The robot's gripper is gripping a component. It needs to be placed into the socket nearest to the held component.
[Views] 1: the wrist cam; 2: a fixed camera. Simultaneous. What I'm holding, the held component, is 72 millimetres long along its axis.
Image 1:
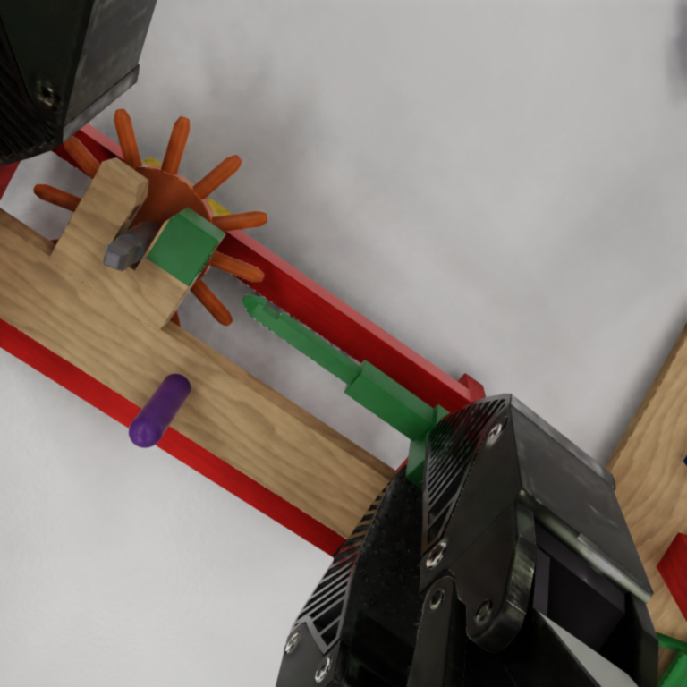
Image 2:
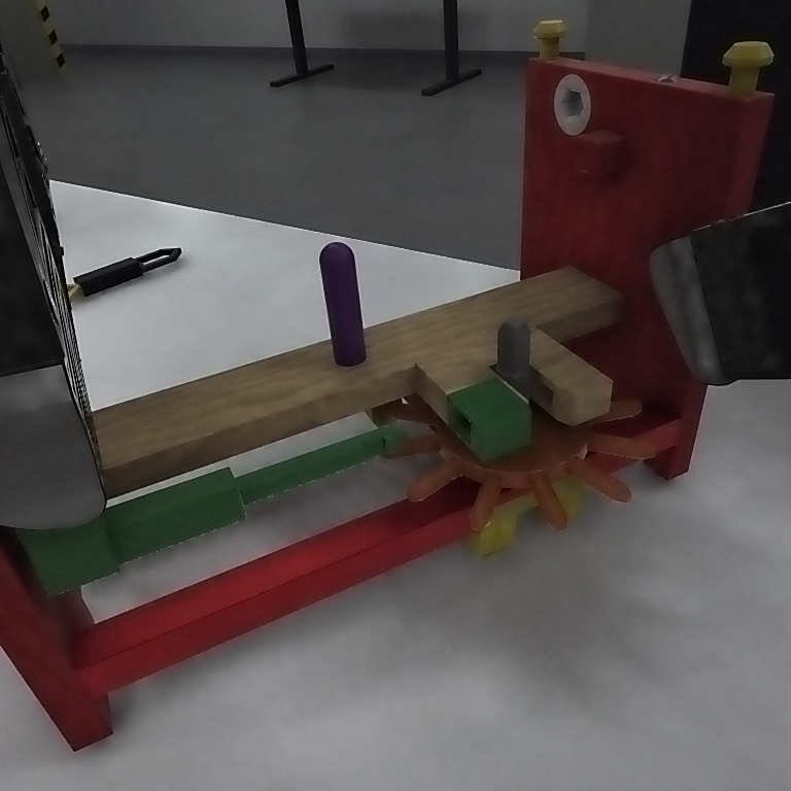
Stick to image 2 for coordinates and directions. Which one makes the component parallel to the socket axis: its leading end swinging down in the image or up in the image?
Up
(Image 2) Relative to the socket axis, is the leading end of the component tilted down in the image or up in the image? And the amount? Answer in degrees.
2° down
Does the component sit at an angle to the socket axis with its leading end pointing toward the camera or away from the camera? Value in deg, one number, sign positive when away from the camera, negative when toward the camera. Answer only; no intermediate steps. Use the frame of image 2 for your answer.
0
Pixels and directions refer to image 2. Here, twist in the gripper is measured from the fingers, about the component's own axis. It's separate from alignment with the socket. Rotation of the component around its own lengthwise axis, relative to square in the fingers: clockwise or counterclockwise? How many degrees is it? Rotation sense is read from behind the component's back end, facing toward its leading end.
7° counterclockwise
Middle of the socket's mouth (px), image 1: (205, 263)
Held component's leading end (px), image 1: (243, 297)
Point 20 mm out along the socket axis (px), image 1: (268, 305)
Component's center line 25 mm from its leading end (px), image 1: (320, 352)
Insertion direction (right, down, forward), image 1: [-0.82, -0.55, -0.16]
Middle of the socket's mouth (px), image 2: (462, 425)
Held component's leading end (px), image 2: (405, 433)
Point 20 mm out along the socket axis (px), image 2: (379, 457)
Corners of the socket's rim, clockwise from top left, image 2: (454, 408), (469, 423), (469, 442), (455, 427)
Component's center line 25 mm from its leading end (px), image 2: (292, 472)
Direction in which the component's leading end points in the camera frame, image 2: [0.90, -0.30, 0.30]
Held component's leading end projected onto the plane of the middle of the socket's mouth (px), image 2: (459, 412)
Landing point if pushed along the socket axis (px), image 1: (200, 268)
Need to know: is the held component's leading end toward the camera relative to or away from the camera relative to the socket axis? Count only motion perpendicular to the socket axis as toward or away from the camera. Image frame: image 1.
Toward
